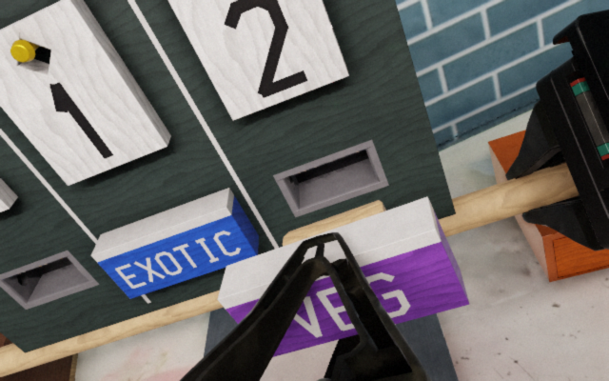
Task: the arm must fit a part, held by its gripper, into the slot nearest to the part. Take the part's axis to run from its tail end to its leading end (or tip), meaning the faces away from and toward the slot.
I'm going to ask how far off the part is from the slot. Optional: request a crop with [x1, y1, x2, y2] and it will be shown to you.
[180, 10, 540, 370]
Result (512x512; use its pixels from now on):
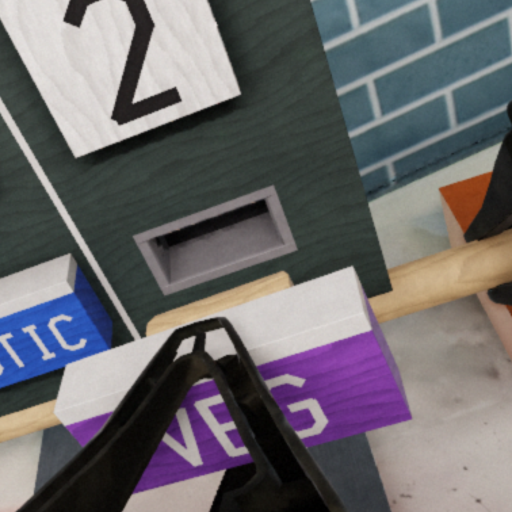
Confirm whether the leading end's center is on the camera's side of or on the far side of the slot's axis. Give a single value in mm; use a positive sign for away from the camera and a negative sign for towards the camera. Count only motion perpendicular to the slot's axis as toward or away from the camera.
-14
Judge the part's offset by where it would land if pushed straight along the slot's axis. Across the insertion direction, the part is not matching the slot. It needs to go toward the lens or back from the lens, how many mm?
Back from the lens, 14 mm.
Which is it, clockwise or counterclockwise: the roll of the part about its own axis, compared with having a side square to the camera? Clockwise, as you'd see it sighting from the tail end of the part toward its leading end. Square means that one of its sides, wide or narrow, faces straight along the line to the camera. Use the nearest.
counterclockwise
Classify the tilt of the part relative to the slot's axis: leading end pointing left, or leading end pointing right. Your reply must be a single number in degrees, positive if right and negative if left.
6
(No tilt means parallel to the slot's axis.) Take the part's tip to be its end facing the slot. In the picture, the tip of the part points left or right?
right
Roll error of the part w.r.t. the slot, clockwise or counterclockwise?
counterclockwise
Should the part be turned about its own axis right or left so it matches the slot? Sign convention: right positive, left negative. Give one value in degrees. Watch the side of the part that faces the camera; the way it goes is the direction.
5
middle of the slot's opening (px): (215, 243)
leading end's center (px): (229, 313)
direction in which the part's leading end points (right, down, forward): [0.06, -0.58, 0.81]
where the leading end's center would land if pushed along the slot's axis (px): (213, 209)
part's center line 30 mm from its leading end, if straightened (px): (242, 396)
